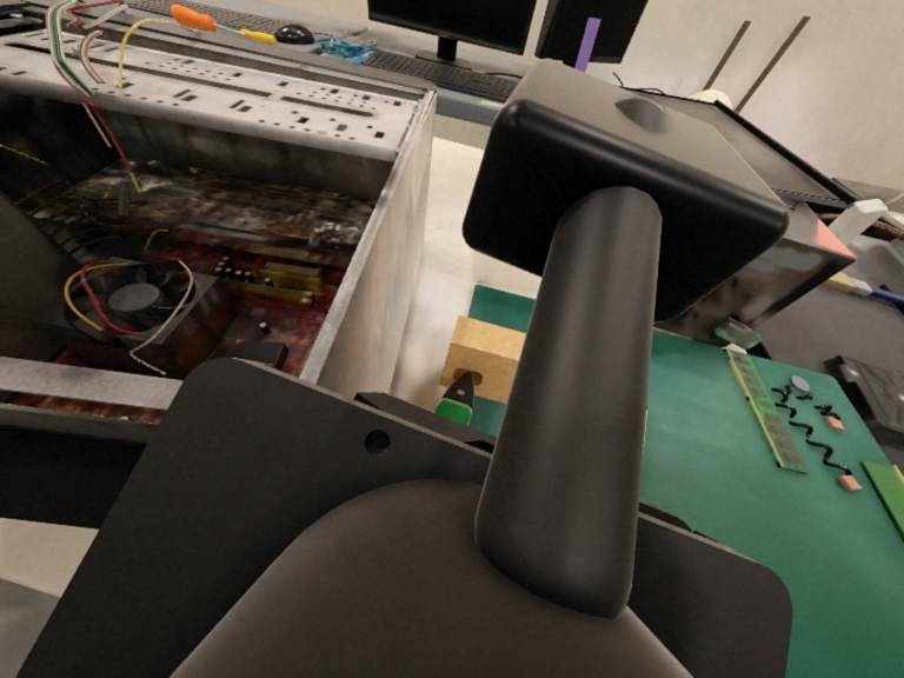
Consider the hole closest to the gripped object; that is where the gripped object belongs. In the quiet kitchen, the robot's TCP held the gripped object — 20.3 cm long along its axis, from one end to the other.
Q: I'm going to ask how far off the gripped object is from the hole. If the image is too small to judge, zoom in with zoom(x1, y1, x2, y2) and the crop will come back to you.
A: zoom(430, 320, 550, 440)
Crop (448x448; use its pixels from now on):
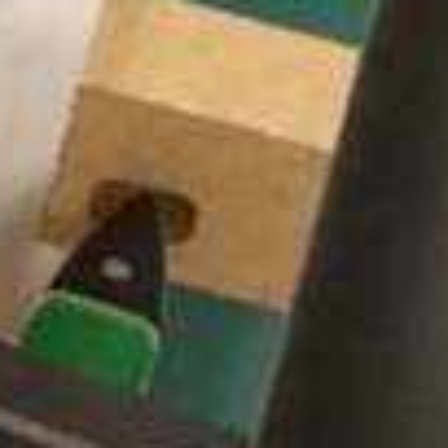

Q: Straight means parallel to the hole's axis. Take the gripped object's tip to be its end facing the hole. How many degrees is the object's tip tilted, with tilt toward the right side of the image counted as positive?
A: 7°

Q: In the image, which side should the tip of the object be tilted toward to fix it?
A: Left

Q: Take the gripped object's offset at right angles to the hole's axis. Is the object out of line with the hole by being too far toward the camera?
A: Yes

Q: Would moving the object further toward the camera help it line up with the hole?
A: No
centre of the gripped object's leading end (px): (148, 194)
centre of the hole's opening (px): (142, 212)
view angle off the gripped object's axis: 39°
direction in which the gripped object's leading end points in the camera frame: [0.27, -0.49, 0.83]
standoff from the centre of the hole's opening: 1.1 mm
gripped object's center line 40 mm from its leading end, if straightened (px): (123, 344)
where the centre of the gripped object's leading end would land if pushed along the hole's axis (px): (148, 191)
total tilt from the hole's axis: 7°
